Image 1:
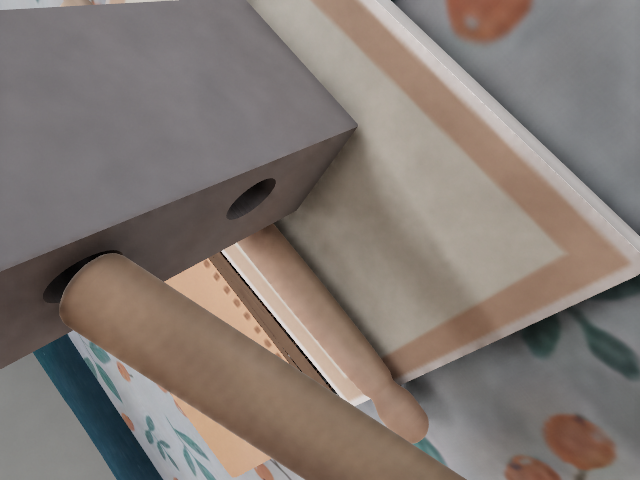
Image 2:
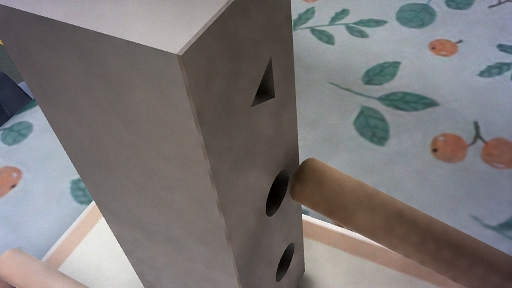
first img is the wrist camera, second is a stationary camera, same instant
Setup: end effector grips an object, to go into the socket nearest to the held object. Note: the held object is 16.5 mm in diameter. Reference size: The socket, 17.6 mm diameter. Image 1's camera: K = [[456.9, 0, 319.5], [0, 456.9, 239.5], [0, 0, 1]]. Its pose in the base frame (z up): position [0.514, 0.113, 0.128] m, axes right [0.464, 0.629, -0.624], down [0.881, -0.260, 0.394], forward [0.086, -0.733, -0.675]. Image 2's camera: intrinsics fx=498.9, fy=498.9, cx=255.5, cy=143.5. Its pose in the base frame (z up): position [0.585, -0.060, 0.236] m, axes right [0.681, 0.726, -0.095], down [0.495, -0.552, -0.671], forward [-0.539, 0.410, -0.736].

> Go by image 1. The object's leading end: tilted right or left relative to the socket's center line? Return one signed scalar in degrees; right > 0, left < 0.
-19

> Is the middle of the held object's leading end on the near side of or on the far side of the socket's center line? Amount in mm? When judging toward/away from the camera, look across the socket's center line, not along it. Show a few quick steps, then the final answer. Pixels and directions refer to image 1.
Image 1: leading end at [78, 278], socket at [85, 276]
Image 2: leading end at [293, 173], socket at [277, 192]
Let g be the gap along the axis, d the offset away from image 1's camera, and s the offset to the right in image 1
s ≈ -1.2 mm
In image 1 it looks -0.4 mm out along the axis: 0.93 g + 0.36 d = -0.4
In image 2 it looks -8.1 mm across the axis (down is positive): 0.97 d + 0.26 s = -8.1
Solving: g = 2.7 mm, d = -8.0 mm
So: Near side, 8.0 mm

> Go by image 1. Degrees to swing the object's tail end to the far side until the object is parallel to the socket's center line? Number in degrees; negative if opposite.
-2

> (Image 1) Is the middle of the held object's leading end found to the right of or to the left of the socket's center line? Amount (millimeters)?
Left, 1.2 mm

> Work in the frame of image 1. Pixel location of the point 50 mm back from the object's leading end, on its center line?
[291, 416]

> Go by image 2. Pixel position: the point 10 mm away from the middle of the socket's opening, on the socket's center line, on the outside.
[303, 202]

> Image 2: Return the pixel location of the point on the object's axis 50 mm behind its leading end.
[425, 240]

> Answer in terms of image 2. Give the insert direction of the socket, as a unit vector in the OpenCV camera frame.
[-0.87, -0.30, 0.39]

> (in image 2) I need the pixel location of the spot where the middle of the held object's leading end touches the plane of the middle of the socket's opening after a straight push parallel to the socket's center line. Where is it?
[286, 171]

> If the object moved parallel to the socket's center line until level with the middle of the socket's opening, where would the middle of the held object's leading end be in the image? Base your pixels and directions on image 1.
[70, 267]

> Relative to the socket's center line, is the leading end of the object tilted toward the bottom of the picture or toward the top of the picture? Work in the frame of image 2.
Up
